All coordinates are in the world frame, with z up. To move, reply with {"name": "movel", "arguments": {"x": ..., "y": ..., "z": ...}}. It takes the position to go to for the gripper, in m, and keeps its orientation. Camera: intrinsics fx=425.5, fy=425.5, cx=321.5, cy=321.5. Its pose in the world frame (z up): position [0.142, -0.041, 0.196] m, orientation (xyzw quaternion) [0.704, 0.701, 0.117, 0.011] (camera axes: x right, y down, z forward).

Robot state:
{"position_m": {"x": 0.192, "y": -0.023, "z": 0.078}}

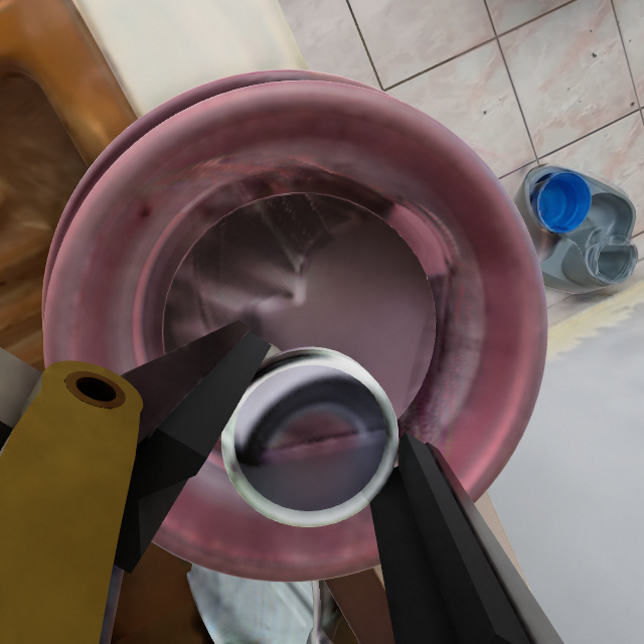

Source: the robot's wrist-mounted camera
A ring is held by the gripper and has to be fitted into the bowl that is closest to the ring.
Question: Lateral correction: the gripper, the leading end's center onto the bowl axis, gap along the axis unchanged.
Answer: {"name": "movel", "arguments": {"x": 0.172, "y": -0.018, "z": 0.078}}
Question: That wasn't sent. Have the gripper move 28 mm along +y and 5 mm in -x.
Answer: {"name": "movel", "arguments": {"x": 0.187, "y": 0.005, "z": 0.078}}
